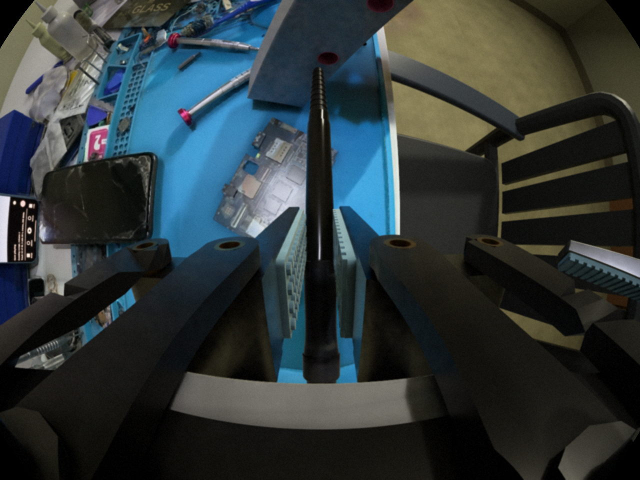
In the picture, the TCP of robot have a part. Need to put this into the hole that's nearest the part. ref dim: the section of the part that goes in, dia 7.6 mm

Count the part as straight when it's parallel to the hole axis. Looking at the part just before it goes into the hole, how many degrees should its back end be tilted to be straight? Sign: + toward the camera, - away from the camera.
-8.7°
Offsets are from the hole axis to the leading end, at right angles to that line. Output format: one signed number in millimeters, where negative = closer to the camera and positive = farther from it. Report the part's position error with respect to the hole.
3.7
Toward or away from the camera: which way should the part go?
Toward the camera
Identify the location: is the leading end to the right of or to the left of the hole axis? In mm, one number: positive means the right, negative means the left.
-6.1
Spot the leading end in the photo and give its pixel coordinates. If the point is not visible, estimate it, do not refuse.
(318, 69)
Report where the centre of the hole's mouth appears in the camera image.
(328, 58)
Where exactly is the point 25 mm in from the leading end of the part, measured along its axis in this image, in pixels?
(318, 99)
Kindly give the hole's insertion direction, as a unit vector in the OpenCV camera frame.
[0.00, -1.00, 0.00]
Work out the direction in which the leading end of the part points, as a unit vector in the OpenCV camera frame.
[-0.01, -0.99, 0.15]
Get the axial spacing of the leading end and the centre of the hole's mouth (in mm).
6.4
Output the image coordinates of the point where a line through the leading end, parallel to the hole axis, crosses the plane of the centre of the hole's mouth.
(318, 62)
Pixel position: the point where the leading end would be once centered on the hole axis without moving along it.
(328, 66)
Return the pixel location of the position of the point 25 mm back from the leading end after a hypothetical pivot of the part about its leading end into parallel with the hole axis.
(318, 103)
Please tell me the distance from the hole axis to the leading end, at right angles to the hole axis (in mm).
7.1
